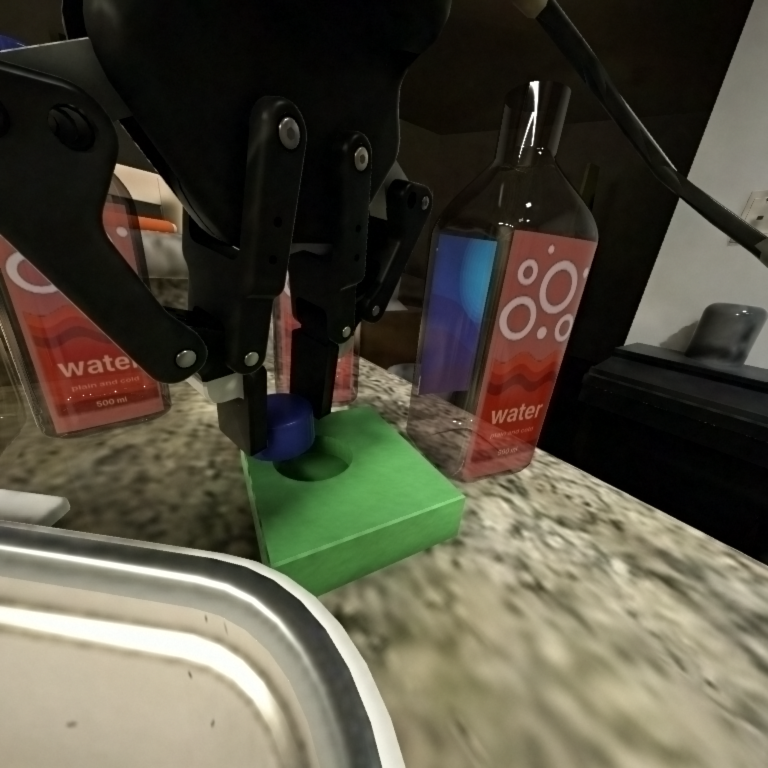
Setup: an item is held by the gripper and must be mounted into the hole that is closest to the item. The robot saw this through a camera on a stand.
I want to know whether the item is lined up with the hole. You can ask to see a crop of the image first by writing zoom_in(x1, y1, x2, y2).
zoom_in(160, 310, 410, 560)
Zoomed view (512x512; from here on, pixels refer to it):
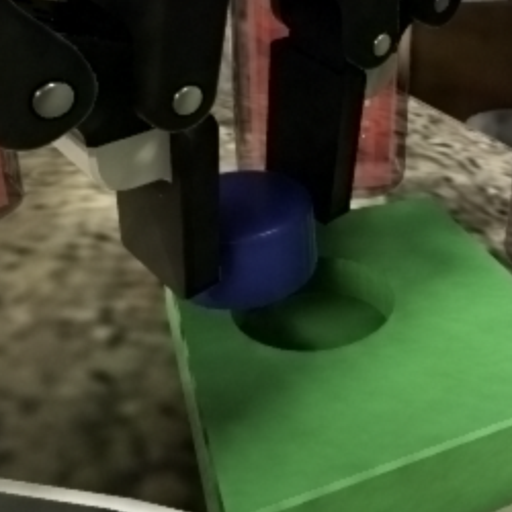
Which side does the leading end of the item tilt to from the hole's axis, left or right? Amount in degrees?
right, 2°
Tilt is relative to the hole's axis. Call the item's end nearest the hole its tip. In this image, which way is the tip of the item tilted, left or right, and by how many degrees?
Right, 2 degrees
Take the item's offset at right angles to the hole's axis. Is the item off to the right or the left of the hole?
It's off to the left.
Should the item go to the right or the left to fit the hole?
It should go to the right.
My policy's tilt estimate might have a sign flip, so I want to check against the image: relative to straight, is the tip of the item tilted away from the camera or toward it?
The tip is tilted away from the camera.
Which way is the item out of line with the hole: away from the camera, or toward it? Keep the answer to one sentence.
It is out of line away from the camera.
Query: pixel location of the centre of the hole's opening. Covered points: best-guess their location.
(314, 298)
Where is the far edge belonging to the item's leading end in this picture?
(247, 227)
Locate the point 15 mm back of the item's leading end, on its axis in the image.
(240, 206)
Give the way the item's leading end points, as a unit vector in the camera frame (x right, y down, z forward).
[-0.06, 0.90, 0.43]
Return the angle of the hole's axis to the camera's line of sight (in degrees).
55°
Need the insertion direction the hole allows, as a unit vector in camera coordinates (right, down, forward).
[-0.08, 0.93, 0.36]
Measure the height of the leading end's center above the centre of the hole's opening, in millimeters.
3.4 mm
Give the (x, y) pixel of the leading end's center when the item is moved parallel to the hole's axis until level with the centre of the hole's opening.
(246, 277)
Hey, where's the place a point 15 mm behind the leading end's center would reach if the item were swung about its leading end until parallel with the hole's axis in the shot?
(243, 204)
